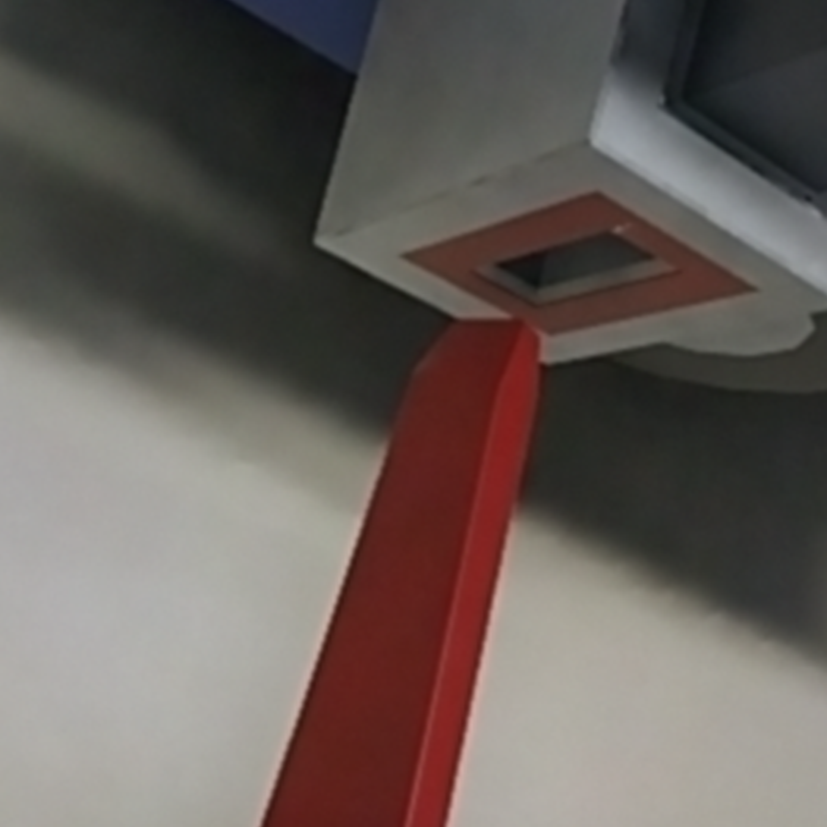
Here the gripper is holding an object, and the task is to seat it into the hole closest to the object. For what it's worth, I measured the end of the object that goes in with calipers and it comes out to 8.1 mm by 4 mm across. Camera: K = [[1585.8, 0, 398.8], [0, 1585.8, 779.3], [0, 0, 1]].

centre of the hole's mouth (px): (571, 270)
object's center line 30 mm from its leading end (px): (346, 775)
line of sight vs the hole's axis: 69°
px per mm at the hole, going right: 15.4
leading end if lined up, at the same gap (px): (548, 354)
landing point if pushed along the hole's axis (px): (520, 238)
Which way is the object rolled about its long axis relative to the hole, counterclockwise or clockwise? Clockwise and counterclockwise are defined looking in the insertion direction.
clockwise
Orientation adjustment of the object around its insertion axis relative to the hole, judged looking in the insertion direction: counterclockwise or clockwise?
counterclockwise
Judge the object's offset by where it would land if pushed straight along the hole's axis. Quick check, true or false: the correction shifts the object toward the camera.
False
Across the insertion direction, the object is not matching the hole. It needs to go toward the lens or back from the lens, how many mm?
Back from the lens, 3 mm.
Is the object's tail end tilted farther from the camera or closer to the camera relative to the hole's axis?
closer
